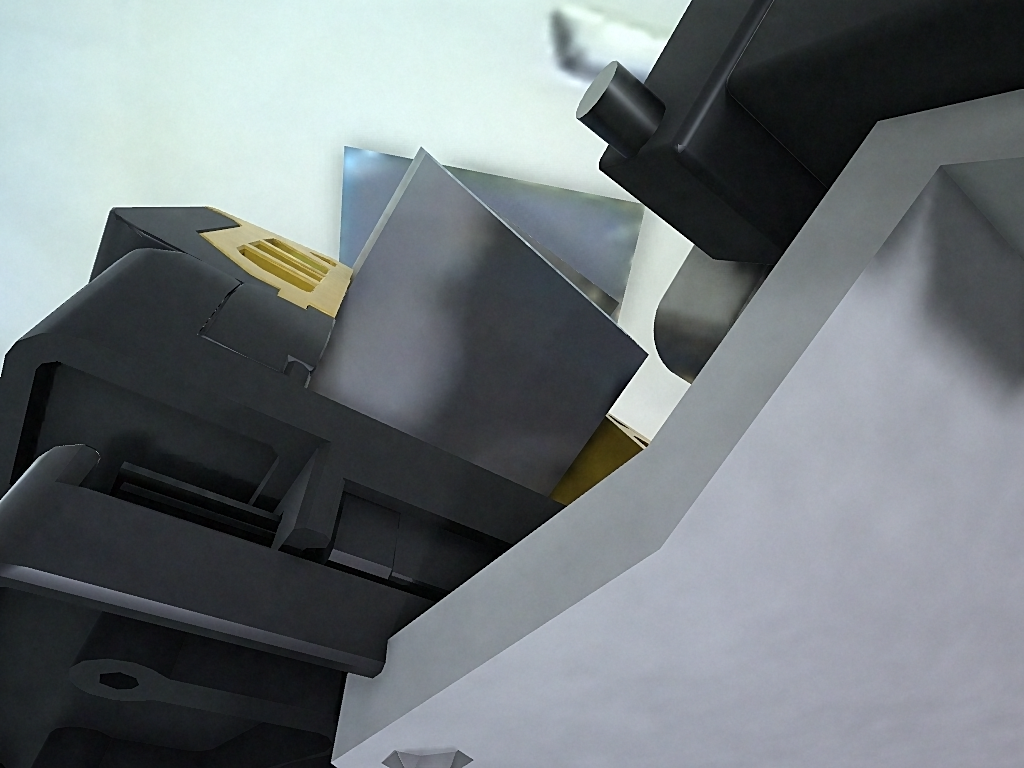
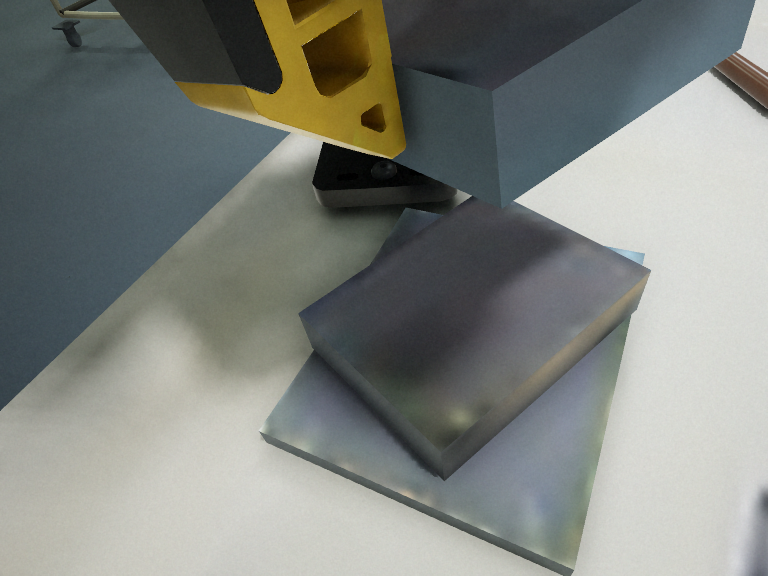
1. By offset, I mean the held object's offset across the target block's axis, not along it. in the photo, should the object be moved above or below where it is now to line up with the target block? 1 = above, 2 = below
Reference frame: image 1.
2
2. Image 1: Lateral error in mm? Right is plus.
-8 mm
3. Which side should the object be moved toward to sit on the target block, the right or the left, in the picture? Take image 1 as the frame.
right
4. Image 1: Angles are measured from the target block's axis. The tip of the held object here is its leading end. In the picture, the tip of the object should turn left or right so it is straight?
right
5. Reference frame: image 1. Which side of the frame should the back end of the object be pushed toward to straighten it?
Left
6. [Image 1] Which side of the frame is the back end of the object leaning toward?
Right
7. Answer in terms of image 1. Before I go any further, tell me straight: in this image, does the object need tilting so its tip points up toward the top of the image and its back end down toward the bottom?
No
